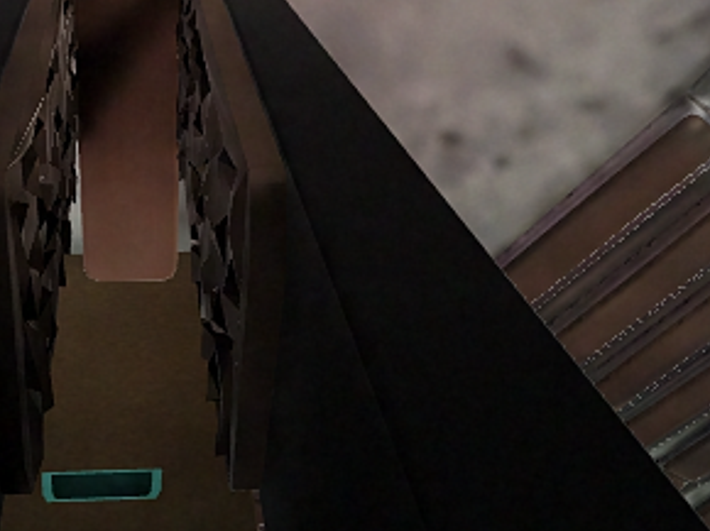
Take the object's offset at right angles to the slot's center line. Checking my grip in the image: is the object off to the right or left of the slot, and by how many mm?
Right, 4.0 mm
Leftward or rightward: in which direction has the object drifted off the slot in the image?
Rightward
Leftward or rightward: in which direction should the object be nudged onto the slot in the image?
Leftward
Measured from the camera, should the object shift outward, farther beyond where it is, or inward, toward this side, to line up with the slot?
Inward
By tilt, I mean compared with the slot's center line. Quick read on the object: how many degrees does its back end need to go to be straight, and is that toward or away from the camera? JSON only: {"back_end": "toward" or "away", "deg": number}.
{"back_end": "toward", "deg": 4}
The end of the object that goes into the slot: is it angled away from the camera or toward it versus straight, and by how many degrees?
Toward the camera, 4°
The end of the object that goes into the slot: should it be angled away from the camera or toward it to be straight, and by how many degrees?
Away from the camera, 4°
